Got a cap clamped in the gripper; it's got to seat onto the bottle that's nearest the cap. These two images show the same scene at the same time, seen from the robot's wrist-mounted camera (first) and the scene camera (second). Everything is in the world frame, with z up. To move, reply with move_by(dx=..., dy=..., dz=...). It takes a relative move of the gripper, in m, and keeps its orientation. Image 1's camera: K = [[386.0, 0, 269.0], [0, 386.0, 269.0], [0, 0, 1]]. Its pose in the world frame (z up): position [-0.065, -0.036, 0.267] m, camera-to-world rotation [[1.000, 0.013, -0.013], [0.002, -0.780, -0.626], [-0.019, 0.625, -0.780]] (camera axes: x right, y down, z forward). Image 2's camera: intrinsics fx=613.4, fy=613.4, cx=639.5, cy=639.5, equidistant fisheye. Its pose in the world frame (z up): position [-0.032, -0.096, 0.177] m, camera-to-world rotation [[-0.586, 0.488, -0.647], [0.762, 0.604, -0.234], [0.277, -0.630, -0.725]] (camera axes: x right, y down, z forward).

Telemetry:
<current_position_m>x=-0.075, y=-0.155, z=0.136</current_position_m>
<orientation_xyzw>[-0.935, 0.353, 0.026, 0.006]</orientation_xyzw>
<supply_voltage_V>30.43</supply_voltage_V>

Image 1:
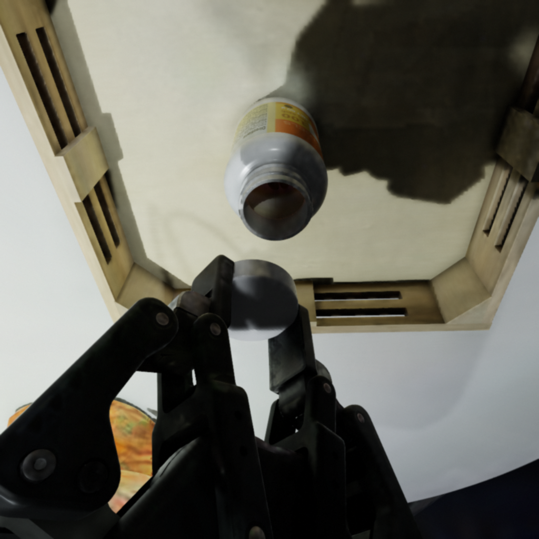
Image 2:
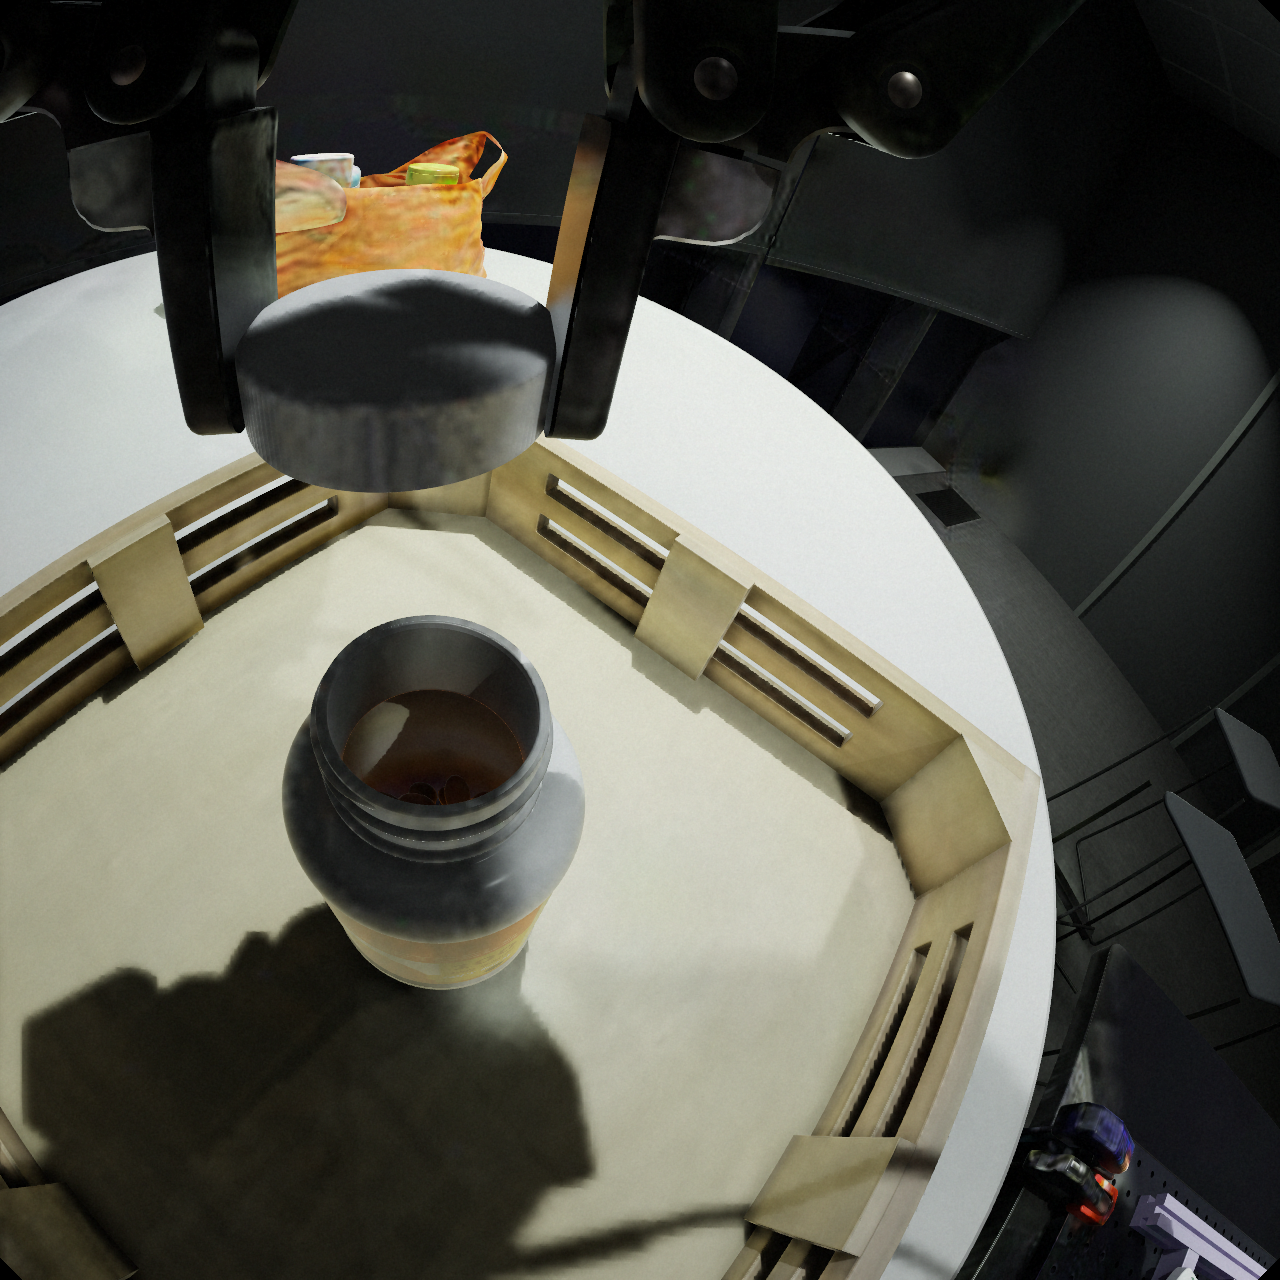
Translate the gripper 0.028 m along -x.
move_by(dx=-0.028, dy=0.000, dz=0.000)
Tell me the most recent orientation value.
[-0.935, 0.353, 0.026, 0.006]
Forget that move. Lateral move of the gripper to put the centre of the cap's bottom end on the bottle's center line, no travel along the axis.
move_by(dx=0.010, dy=0.023, dz=0.000)
